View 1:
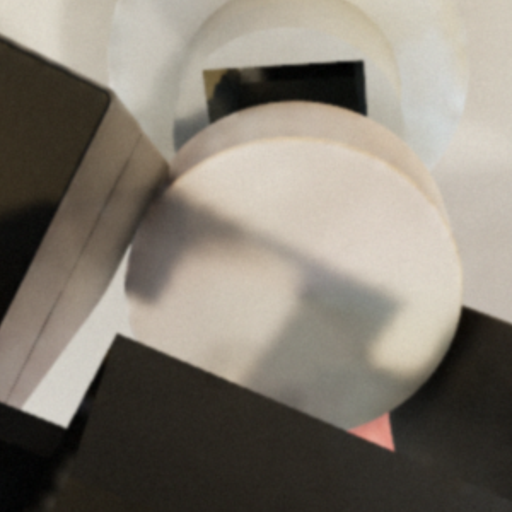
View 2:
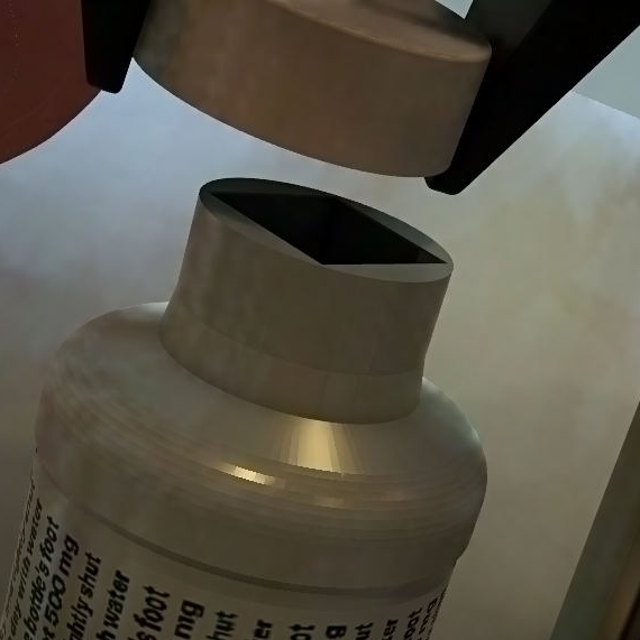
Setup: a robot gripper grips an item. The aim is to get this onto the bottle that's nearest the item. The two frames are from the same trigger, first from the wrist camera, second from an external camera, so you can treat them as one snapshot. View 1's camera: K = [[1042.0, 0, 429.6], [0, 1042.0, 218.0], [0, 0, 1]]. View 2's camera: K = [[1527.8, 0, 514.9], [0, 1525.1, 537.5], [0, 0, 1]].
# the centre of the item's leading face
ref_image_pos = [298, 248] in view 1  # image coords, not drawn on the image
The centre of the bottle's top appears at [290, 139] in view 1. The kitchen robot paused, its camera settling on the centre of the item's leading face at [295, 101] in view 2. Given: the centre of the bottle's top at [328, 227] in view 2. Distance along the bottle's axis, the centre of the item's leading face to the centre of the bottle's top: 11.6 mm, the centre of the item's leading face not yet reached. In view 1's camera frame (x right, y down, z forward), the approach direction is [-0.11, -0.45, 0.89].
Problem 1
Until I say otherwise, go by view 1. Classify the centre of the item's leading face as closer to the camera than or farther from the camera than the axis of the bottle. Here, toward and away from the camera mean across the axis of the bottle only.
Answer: farther
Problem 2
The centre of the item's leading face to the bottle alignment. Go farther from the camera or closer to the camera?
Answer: closer
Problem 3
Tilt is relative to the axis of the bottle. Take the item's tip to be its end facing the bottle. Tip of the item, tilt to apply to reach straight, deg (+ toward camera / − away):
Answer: 4°
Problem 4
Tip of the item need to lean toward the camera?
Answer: Yes
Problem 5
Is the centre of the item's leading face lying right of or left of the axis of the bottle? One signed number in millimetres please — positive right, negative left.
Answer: 1
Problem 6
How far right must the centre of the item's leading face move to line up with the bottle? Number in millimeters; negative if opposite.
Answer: -1
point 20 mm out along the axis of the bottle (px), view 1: [289, 204]
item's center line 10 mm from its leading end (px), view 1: [297, 281]
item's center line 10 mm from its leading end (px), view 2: [321, 20]
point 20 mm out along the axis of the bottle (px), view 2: [374, 62]
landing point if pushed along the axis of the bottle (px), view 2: [271, 193]
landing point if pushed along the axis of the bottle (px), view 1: [298, 208]
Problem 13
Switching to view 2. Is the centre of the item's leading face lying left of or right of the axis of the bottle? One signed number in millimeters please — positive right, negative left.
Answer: -8
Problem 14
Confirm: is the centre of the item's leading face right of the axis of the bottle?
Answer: no
